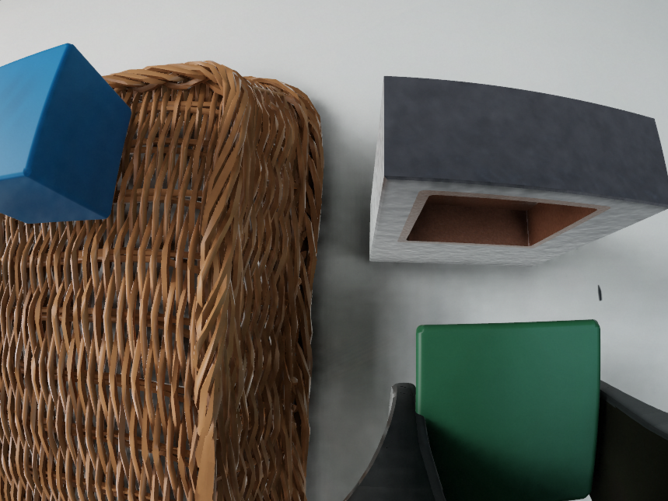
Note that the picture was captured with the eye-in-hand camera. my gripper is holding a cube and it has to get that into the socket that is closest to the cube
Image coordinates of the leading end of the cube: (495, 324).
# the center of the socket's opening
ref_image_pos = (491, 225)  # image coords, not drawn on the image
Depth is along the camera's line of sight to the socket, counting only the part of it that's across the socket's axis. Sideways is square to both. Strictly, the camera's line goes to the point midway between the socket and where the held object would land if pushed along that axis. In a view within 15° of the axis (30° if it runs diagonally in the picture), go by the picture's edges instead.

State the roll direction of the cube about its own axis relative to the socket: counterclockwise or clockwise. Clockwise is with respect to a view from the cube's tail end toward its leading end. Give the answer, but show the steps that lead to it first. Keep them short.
Across its leading end, its midline runs from (416, 326) to (569, 321)
Matched to the socket, that would run from (417, 326) to (564, 322)
So it's rolled about 9° counterclockwise
So: counterclockwise
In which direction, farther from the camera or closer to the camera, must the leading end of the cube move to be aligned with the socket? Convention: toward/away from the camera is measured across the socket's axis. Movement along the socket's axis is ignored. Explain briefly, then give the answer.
Leading end at (495, 324), socket at (491, 225)
Gap along the axis ≈ 32.7 mm
Pushed straight in, it lands at (493, 221)
Its miss has a component of 4.3 px closer to the camera
Scale that way ≈ 0.82 px/mm
Offset = 4.3 / 0.82 = 5.2 mm
So: farther
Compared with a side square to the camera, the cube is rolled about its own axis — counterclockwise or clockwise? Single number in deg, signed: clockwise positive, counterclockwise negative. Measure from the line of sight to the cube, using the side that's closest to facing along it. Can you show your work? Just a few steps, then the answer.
Across its leading end, its midline runs from (416, 326) to (569, 321)
Square to the camera, that would run from (418, 326) to (572, 321)
So it's rolled about 11° clockwise
So: +11
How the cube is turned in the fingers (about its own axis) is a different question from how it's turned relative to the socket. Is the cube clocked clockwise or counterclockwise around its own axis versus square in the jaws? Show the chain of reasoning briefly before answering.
Across its leading end, its midline runs from (416, 326) to (569, 321)
Square in the fingers, that would run from (417, 325) to (563, 322)
So it's rolled about 10° counterclockwise
So: counterclockwise
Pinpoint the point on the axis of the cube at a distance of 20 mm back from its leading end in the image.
(495, 388)
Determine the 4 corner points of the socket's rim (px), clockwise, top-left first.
(429, 194), (599, 209), (529, 246), (405, 240)
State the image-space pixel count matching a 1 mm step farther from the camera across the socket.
0.8
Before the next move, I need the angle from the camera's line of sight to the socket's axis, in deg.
75
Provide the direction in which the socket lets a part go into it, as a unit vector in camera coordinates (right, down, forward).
[0.03, -0.99, 0.13]
